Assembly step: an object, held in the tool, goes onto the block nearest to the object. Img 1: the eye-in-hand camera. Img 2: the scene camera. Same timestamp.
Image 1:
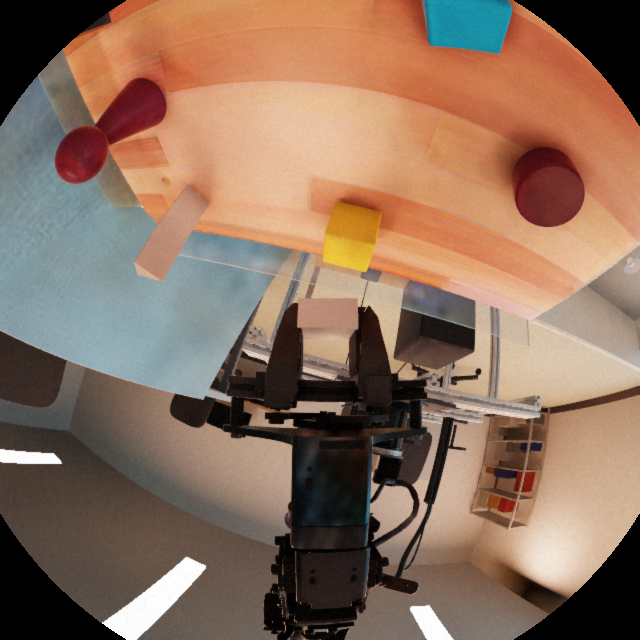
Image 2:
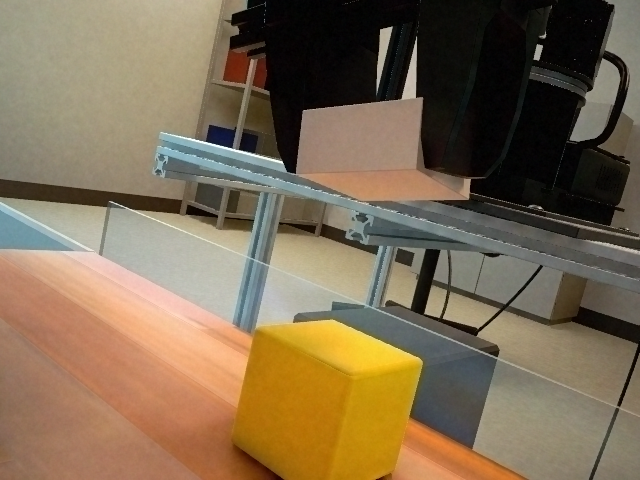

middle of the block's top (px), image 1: (346, 254)
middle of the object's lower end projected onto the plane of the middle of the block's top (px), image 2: (346, 345)
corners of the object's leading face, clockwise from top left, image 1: (298, 298), (357, 298), (354, 315), (305, 315)
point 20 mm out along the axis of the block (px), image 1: (339, 281)
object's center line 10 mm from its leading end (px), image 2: (388, 144)
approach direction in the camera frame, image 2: [-0.22, 0.97, 0.13]
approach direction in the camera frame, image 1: [0.26, -0.89, 0.36]
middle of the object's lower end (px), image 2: (384, 187)
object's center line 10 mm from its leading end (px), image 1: (328, 325)
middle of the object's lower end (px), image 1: (329, 307)
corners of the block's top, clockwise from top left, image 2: (252, 324), (332, 317), (426, 359), (352, 375)
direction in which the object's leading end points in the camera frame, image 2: [-0.11, 0.99, -0.11]
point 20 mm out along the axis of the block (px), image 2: (360, 260)
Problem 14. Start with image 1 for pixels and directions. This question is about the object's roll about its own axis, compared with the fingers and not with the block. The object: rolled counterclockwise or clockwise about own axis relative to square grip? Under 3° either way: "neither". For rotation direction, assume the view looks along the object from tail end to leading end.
counterclockwise
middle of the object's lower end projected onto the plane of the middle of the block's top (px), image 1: (344, 253)
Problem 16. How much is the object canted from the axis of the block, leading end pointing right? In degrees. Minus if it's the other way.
-14
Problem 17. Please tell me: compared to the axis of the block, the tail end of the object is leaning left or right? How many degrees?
right, 14°
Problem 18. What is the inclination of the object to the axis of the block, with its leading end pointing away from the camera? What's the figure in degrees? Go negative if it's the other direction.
-6
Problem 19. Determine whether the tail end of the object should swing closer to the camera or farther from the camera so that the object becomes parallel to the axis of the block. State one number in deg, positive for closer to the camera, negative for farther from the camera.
6
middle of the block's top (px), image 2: (340, 342)
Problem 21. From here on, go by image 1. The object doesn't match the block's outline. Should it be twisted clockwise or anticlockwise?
clockwise
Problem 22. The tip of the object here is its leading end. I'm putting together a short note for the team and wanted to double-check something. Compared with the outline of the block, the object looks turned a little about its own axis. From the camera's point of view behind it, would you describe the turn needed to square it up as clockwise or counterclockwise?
Clockwise
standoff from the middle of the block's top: 37 mm
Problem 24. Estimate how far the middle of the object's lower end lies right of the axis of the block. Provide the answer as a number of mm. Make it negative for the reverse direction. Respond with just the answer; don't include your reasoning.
-2
